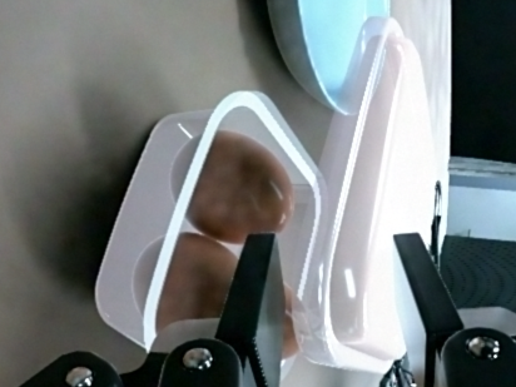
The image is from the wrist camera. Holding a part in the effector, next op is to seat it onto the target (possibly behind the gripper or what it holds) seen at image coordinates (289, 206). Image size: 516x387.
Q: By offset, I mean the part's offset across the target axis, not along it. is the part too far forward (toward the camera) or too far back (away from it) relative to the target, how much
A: too far back, 2.7 mm

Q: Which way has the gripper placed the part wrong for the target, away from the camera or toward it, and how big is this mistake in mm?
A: Away from the camera, 2.7 mm.
